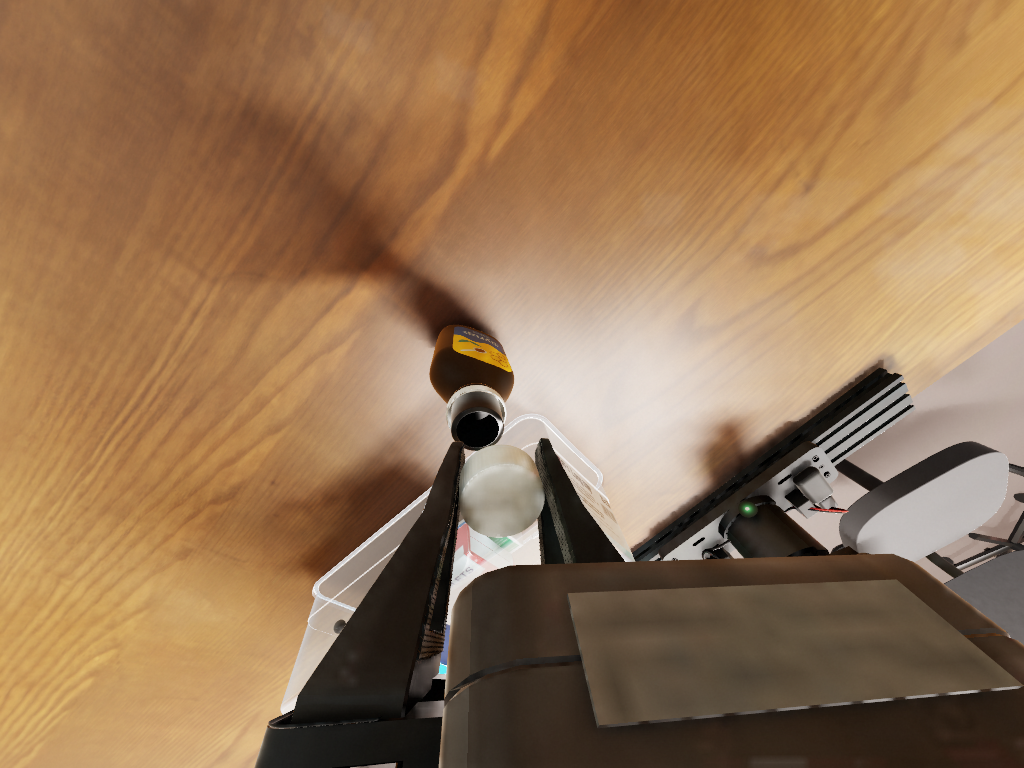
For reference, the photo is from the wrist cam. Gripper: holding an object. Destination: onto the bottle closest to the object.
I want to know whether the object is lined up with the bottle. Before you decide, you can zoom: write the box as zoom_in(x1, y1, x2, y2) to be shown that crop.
zoom_in(380, 350, 580, 550)
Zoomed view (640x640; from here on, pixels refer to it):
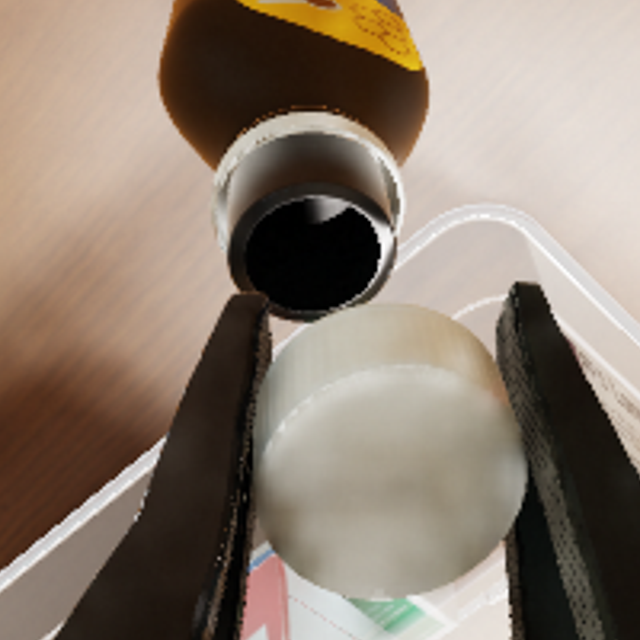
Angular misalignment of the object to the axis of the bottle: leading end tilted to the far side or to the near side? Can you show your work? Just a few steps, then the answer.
If it were straight, the object would be seen about 43° from end-on
It's seen about 32° from end-on
Its rear end leans 43 - 32 = 11° to the near side, so its leading end points to the far side
Answer: Far side
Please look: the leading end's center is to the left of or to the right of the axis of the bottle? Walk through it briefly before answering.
Leading end at (381, 417), bottle at (313, 256)
Gap along the axis ≈ 30.8 mm
Pushed straight on, it lands at (357, 270)
Its miss has a component of 42.4 px right
Scale that way ≈ 6.88 px/mm
Offset = 42.4 / 6.88 = 6.2 mm
Answer: Right
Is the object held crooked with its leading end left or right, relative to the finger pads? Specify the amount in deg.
Left, 1 degree
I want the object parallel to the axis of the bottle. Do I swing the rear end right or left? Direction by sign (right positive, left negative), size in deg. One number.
0
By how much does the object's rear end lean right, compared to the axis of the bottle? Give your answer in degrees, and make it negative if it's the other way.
0
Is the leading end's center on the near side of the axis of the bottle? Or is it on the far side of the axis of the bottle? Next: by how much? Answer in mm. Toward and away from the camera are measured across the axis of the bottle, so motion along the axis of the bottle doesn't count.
Far side, 3.5 mm
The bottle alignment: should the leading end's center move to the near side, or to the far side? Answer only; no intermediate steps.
Near side
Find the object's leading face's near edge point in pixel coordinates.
(367, 302)
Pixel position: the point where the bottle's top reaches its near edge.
(303, 182)
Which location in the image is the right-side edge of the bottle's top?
(398, 244)
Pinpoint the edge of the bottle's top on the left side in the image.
(226, 268)
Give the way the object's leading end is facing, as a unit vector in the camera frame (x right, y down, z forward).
[-0.13, -0.26, 0.96]
